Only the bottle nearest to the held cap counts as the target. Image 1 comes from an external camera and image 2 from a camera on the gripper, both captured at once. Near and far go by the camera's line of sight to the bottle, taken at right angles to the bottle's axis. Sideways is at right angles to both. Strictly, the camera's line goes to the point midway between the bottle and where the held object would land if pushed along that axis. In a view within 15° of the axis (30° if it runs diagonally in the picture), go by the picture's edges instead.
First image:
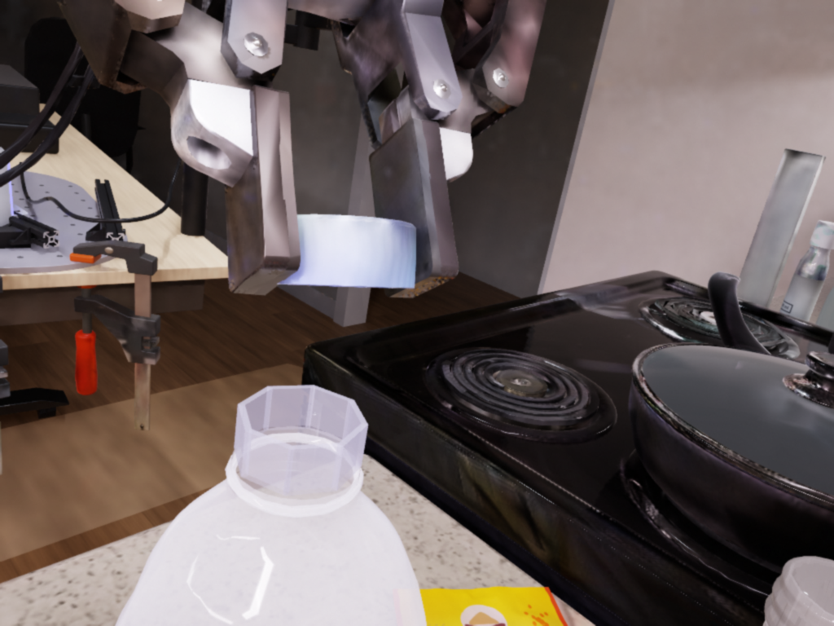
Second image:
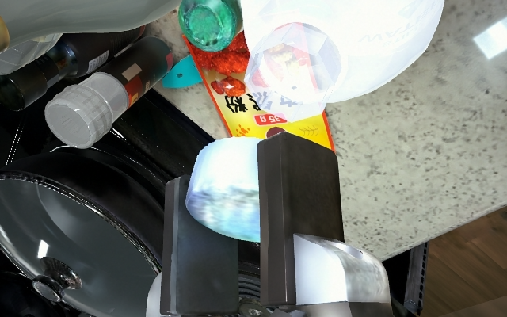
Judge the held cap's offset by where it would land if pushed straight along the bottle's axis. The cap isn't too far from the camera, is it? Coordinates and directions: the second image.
Yes, it is.
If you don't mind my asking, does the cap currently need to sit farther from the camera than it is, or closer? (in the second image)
closer
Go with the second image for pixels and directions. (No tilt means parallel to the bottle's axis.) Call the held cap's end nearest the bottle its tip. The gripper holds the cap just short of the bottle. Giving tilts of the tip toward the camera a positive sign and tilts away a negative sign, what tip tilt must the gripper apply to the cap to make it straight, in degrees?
-12°
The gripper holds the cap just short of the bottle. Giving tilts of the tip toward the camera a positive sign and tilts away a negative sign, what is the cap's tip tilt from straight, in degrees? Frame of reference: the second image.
+12°
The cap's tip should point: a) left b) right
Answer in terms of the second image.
b
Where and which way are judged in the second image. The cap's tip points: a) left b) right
a
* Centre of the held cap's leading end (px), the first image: [339, 286]
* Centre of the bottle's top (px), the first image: [303, 414]
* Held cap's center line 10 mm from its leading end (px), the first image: [340, 240]
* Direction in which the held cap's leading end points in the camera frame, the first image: [-0.04, 1.00, 0.04]
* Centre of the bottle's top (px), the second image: [287, 82]
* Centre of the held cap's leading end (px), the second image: [255, 171]
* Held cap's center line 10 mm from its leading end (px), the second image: [249, 203]
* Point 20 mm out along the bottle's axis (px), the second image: [264, 119]
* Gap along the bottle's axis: 25 mm
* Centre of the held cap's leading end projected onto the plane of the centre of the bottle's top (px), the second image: [283, 122]
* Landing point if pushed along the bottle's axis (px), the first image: [325, 386]
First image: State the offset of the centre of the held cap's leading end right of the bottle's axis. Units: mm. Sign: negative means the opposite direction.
4
